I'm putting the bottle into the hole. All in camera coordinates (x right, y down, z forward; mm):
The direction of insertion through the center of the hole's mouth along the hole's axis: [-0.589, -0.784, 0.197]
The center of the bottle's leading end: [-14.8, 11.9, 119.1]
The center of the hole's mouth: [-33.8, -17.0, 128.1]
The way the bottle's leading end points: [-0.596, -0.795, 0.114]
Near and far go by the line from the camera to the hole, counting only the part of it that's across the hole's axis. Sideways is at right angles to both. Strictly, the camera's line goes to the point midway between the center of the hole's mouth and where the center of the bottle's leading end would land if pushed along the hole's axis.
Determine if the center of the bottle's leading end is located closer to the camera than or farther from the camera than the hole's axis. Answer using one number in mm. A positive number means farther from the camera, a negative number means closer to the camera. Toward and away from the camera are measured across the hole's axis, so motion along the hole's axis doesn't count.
-2
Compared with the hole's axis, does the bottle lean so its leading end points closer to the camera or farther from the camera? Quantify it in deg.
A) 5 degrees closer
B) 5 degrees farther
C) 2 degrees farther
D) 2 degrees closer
A
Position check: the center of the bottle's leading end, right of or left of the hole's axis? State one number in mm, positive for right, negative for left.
-3
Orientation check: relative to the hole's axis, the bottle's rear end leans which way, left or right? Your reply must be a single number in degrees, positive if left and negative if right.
-1
